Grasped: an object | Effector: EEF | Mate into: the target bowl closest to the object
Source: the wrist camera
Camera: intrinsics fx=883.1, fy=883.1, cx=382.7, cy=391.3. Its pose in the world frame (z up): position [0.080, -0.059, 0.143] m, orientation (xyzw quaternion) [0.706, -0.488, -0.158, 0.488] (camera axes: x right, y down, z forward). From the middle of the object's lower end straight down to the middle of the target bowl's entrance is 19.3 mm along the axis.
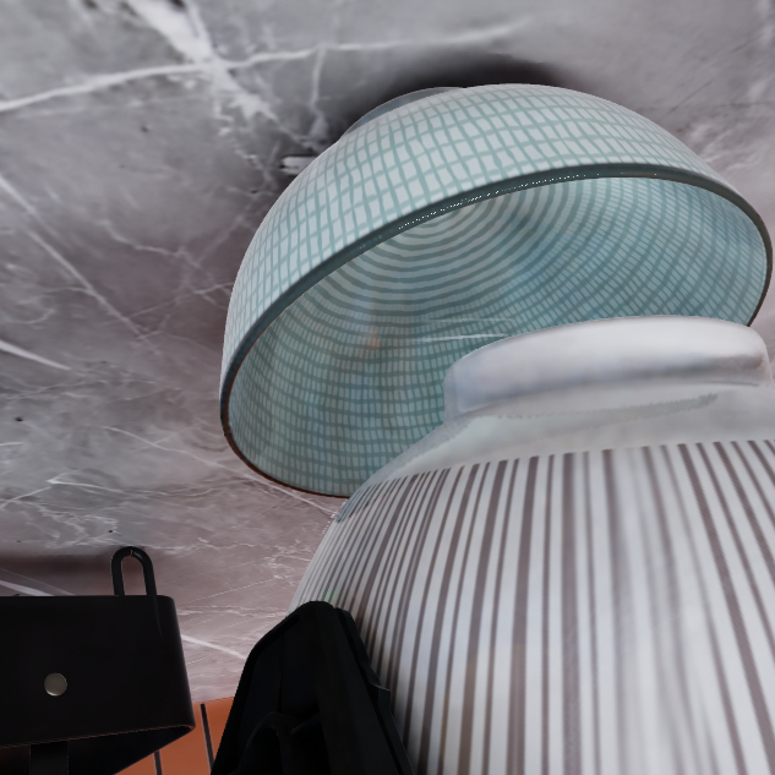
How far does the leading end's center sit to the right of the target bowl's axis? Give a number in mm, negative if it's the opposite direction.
+17.4

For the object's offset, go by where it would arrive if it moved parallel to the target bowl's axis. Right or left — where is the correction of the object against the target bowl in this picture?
Left

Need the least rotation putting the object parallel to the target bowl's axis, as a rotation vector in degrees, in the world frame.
[1, 20, 0]

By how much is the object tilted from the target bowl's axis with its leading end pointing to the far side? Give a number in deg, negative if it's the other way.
-12

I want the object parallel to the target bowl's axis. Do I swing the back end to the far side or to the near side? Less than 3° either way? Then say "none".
Near side

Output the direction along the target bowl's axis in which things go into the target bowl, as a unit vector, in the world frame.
[0.00, 0.00, -1.00]

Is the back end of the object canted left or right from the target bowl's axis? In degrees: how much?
Left, 16°

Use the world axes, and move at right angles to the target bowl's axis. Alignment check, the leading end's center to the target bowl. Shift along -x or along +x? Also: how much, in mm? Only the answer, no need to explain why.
-x, 31.8 mm

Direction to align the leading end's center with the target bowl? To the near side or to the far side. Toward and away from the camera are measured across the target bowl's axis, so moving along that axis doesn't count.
Far side

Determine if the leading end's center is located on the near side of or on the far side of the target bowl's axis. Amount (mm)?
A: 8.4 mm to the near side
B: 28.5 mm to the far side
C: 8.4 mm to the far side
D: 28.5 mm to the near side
D
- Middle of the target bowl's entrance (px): (496, 373)
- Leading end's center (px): (597, 360)
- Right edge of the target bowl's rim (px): (762, 266)
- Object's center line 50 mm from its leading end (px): (634, 683)
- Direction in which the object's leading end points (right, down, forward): [-0.06, -0.97, 0.22]
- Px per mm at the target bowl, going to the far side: 2.2
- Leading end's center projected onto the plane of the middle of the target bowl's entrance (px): (556, 268)
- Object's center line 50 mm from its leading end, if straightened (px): (733, 666)
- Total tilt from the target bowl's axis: 20°
